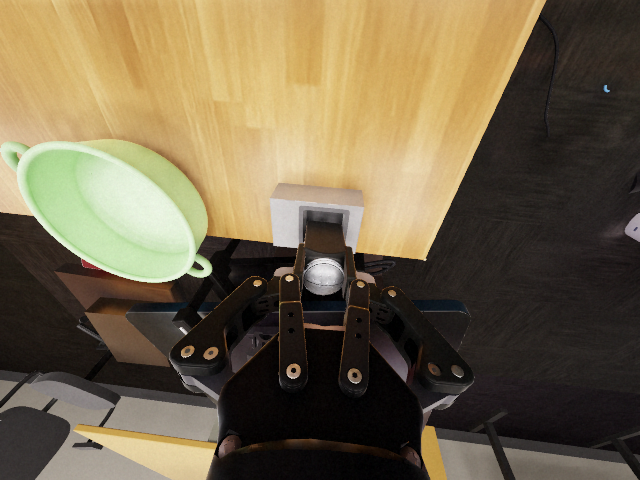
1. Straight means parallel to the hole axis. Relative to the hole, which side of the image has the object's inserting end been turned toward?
Left
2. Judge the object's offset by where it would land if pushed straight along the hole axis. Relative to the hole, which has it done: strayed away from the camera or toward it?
away
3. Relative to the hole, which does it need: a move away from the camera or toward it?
toward
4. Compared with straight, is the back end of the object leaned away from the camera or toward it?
Toward the camera
